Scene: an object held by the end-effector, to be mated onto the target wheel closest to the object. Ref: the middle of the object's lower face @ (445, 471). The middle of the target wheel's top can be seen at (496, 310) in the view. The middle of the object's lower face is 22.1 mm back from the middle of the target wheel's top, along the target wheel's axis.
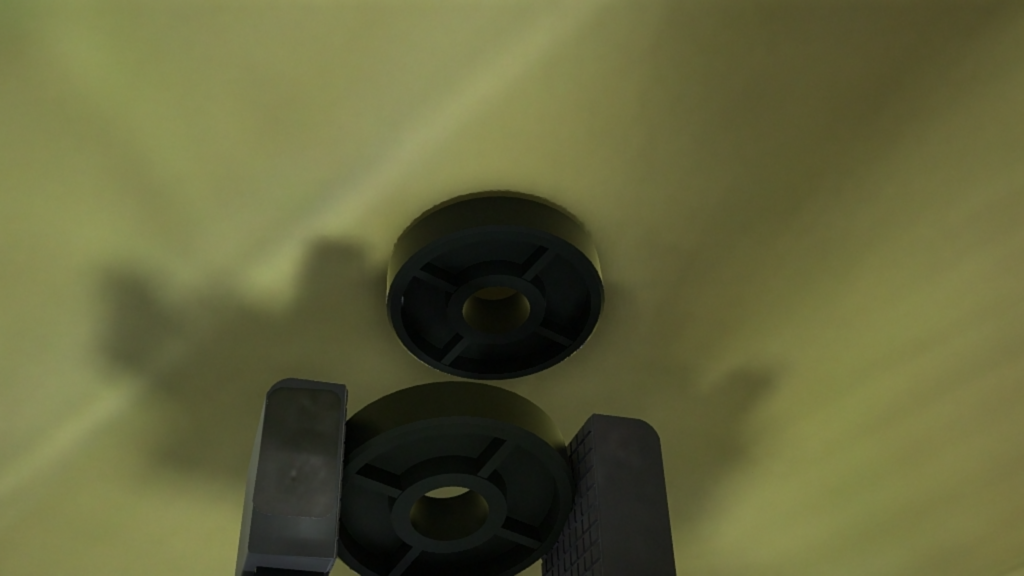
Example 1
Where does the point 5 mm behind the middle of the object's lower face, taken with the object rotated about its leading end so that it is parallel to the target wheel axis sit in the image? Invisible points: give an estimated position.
(445, 510)

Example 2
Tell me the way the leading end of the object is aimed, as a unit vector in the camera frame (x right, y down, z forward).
[-0.12, -0.59, 0.80]

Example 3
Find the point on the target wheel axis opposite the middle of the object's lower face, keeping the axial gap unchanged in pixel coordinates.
(507, 456)

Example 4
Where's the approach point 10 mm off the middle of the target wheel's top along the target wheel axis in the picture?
(500, 371)

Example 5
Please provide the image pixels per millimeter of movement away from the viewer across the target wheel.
5.7

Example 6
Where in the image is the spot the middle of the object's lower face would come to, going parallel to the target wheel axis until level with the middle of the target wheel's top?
(442, 325)

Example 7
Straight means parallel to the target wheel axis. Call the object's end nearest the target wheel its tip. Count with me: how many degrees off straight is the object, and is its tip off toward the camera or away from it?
7 degrees, away from the camera.

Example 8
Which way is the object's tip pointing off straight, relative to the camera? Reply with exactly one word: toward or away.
away

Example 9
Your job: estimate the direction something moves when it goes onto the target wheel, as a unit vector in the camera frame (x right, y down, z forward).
[-0.06, -0.69, 0.72]

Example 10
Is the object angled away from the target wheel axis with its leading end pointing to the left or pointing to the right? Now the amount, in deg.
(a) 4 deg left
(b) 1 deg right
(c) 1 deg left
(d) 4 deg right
a

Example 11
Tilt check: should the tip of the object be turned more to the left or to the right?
right

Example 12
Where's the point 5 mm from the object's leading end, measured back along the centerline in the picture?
(448, 506)

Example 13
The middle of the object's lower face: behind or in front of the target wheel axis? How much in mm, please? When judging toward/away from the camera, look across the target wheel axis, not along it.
Behind, 2.2 mm

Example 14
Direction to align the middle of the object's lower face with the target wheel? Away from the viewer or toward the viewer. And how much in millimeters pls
Toward, 2.2 mm
